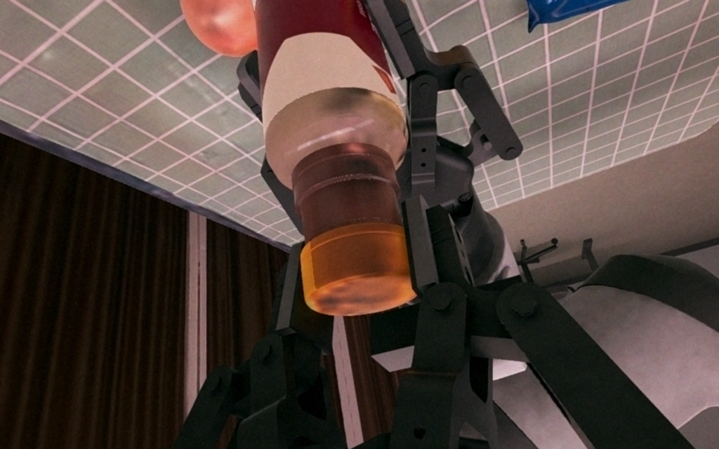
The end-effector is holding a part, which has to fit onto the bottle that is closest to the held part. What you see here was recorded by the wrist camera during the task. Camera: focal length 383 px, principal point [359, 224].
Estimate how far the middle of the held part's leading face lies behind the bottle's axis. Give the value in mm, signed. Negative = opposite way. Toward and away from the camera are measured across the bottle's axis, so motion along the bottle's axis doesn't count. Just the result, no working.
0
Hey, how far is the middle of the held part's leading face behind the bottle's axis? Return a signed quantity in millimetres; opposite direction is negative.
0
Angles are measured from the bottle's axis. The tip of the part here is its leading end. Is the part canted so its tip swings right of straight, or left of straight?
Right
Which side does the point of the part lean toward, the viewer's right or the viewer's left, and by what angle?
The viewer's right, 1.9°
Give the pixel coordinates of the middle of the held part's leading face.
[359, 251]
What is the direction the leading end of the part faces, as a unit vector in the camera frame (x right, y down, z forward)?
[-0.14, -0.86, 0.49]
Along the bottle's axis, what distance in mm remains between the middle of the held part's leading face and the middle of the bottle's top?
4 mm
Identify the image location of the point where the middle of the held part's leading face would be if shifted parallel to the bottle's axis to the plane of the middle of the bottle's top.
[357, 241]
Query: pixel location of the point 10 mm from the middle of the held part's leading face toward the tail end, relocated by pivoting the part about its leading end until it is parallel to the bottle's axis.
[364, 279]
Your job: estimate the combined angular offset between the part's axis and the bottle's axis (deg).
4.6
